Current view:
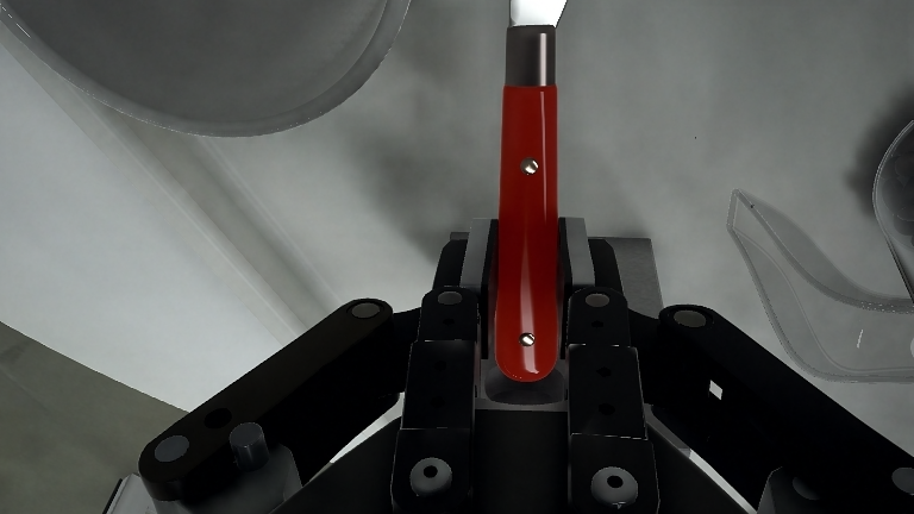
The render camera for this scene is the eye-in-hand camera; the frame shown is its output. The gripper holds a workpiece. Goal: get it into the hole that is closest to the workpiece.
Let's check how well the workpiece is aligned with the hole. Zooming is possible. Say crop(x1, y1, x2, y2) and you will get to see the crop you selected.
crop(420, 180, 720, 480)
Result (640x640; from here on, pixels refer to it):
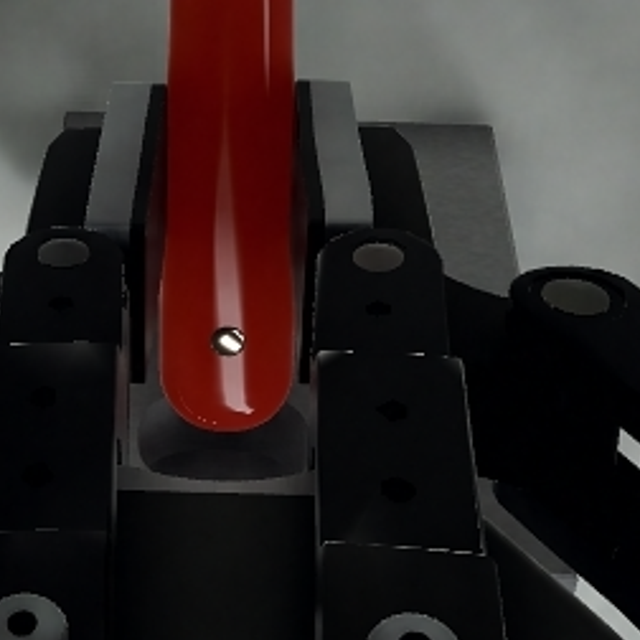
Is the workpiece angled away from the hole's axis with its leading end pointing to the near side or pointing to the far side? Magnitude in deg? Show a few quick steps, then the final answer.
Leading end at (225, 423)
50 mm back along its center line: (230, 86)
If it were straight, that would be at (241, 146)
The difference has a component of 73.4 px to the far side
At about 5.05 px/mm, that's 73.4 / 5.05 = 14.5 mm
Its back end leans asin(14.5 / 50) = 17° that way, so its leading end points to the near side
So: near side, 17°
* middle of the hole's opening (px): (223, 438)
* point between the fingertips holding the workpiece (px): (228, 136)
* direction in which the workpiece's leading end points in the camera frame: [0.02, 0.92, 0.39]
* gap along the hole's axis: 2.6 mm
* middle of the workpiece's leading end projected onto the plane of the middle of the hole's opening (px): (224, 436)
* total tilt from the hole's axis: 17°
